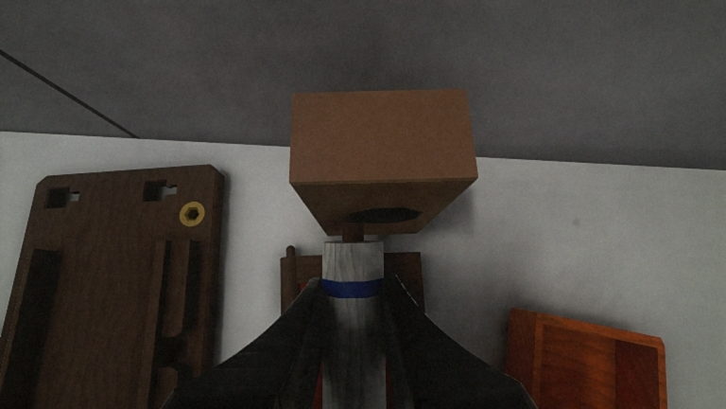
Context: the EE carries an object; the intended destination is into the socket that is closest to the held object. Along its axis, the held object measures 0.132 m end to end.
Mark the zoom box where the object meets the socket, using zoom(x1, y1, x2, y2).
zoom(80, 49, 440, 409)
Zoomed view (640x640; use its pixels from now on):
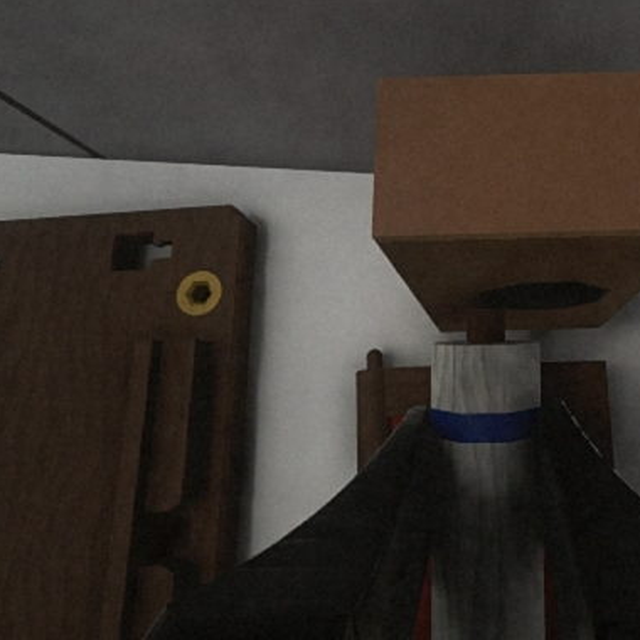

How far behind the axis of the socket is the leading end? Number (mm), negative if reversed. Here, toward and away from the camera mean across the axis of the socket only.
1.8

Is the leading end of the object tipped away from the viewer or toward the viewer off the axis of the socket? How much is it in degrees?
Toward, 10°

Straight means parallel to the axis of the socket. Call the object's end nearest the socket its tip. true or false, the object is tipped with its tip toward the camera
true

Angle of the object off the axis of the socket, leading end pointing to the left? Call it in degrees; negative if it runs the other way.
-1
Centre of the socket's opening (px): (543, 297)
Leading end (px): (485, 307)
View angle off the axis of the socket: 78°
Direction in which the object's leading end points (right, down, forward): [-0.01, -1.00, 0.08]
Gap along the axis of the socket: 1.5 mm
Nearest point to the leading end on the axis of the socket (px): (543, 303)
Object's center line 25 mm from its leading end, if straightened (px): (487, 419)
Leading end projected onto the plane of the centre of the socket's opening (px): (485, 300)
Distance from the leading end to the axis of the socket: 13.5 mm
